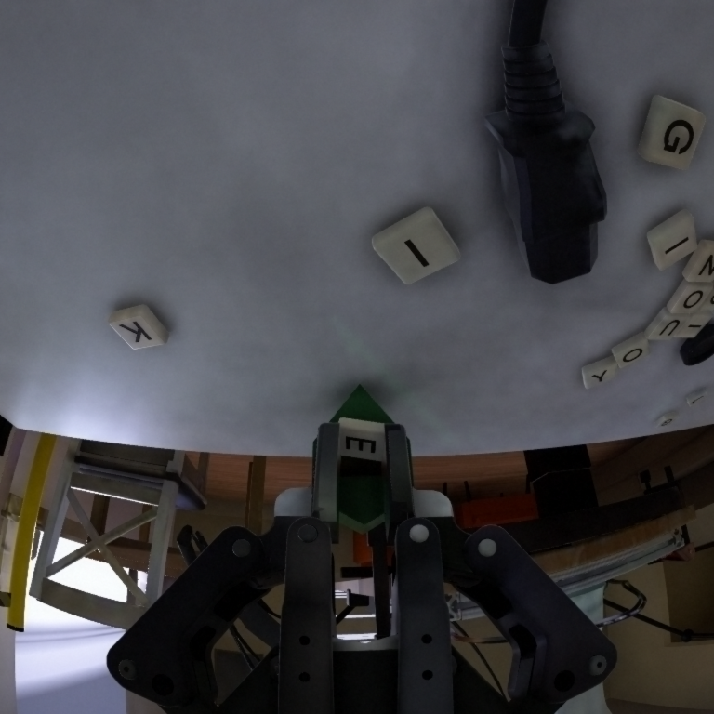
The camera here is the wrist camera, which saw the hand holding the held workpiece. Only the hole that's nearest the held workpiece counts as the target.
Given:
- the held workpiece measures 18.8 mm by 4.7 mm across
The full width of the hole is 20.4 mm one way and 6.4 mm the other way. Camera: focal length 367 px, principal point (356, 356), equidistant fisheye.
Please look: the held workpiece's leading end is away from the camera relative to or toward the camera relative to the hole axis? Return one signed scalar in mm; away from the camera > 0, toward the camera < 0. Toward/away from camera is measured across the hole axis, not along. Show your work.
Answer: Leading end at (363, 454), hole at (362, 467)
Gap along the axis ≈ 2.8 mm
Pushed straight in, it lands at (362, 457)
Its miss has a component of 10.5 px away from the camera
Scale that way ≈ 2.37 px/mm
Offset = 10.5 / 2.37 = 4.4 mm
=> 4.4

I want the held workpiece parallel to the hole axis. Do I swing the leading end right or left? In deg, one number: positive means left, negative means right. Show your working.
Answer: Leading end at (363, 454)
10 mm back along its center line: (363, 439)
If it were straight, that would be at (363, 445)
The difference has a component of 0.7 px left
At about 2.72 px/mm, that's 0.7 / 2.72 = 0.3 mm
Its tail end leans asin(0.3 / 10) = 2° that way, so its leading end points right
=> 2

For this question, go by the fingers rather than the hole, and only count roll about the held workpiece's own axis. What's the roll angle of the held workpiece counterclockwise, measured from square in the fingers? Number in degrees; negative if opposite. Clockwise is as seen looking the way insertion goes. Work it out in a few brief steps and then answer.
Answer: Across its leading end, its midline runs from (339, 451) to (386, 458)
Square in the fingers, that would run from (339, 454) to (387, 454)
So it's rolled about 11° clockwise
=> -11

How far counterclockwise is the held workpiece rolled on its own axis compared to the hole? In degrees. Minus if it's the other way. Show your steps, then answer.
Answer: Across its leading end, its midline runs from (339, 451) to (386, 458)
Matched to the hole, that would run from (339, 455) to (387, 454)
So it's rolled about 12° clockwise
=> -12

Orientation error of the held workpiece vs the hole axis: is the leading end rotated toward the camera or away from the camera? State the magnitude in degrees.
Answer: toward, 14°

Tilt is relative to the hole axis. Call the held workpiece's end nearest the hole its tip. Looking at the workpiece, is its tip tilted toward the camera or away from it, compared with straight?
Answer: toward

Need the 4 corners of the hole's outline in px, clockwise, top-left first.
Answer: (336, 460), (388, 459), (389, 474), (336, 475)

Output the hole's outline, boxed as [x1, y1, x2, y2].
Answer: [336, 459, 389, 475]

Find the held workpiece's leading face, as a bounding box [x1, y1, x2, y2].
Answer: [338, 446, 387, 463]

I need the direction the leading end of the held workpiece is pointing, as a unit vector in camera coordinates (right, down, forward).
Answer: [-0.01, 0.76, 0.66]

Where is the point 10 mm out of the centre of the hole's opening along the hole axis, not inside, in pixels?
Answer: (363, 459)

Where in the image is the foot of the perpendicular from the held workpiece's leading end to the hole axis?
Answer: (362, 465)
